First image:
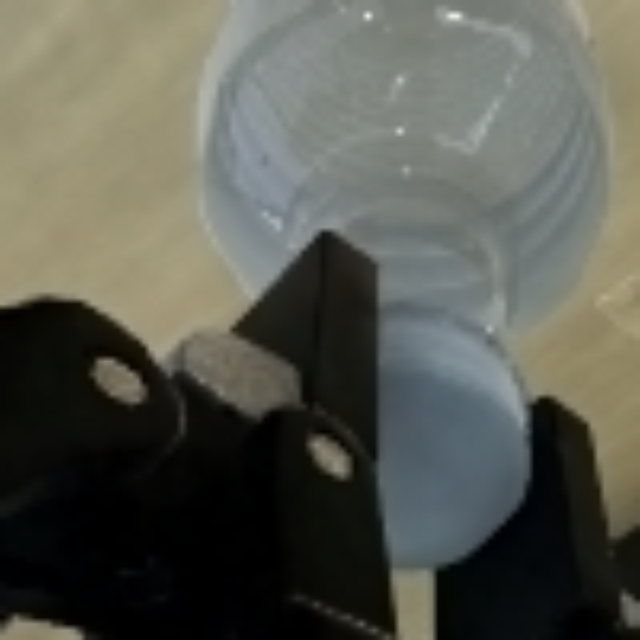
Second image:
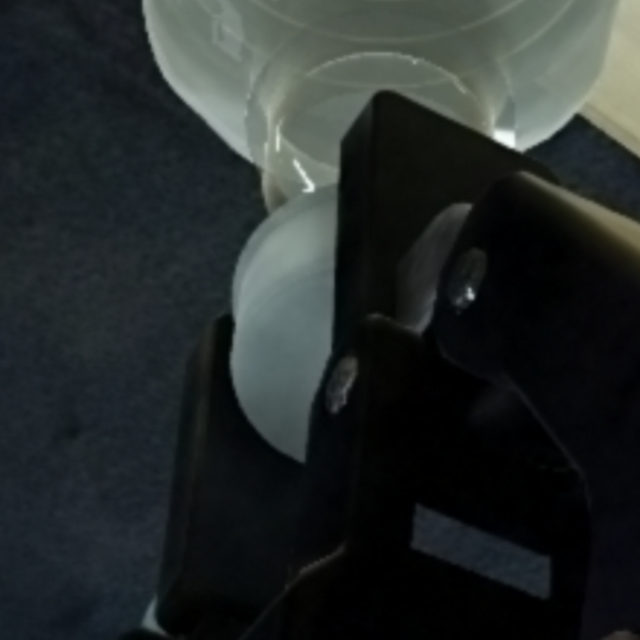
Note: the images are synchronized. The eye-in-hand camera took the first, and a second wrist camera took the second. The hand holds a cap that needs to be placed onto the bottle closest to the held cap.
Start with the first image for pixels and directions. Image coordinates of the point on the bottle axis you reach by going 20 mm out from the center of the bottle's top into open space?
[401, 385]
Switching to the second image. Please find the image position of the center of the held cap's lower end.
[380, 300]
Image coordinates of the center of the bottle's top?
[379, 147]
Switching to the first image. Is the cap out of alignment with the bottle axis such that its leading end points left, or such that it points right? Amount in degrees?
Left, 3°
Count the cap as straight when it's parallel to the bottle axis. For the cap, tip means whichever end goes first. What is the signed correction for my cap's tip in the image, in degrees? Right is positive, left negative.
3°
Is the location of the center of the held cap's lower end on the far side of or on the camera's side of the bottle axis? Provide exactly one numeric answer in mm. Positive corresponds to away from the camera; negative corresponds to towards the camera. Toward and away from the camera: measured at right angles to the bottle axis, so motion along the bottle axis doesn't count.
0.3
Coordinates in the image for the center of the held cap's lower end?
[401, 416]
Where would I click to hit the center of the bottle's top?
[403, 300]
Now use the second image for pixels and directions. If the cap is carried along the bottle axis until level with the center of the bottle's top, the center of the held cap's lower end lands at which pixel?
[382, 147]
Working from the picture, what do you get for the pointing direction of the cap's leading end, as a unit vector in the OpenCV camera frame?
[0.05, -0.48, 0.88]
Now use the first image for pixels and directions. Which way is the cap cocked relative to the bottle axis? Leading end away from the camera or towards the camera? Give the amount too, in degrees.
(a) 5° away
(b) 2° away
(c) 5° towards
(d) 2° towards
b
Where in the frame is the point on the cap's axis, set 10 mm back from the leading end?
[404, 466]
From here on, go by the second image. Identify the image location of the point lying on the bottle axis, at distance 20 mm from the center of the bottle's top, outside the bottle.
[377, 262]
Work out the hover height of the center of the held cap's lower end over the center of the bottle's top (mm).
26.0 mm
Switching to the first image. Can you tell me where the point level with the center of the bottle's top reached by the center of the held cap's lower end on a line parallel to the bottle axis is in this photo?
[404, 302]
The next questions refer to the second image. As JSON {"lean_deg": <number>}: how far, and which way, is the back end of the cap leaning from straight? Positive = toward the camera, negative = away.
{"lean_deg": 3}
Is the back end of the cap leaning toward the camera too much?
Yes
